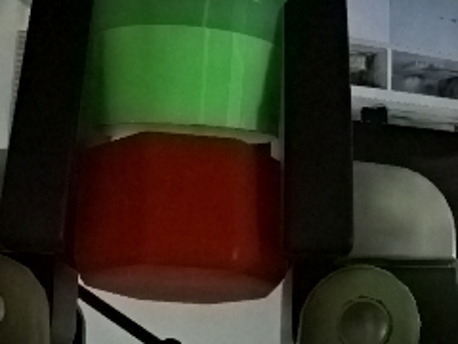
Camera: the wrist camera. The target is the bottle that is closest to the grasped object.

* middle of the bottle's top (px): [184, 135]
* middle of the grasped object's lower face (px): [184, 172]
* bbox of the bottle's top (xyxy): [90, 123, 279, 145]
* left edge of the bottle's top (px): [90, 130]
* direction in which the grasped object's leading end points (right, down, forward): [0.04, -0.93, 0.37]
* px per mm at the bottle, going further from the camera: 0.9
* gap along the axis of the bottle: 4 mm
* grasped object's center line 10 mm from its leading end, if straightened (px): [179, 258]
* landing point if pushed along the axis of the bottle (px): [186, 135]
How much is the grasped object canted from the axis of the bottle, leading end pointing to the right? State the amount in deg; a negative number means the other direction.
0
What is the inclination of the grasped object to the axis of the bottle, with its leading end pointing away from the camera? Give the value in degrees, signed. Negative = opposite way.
18
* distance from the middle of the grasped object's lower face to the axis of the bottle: 0 mm
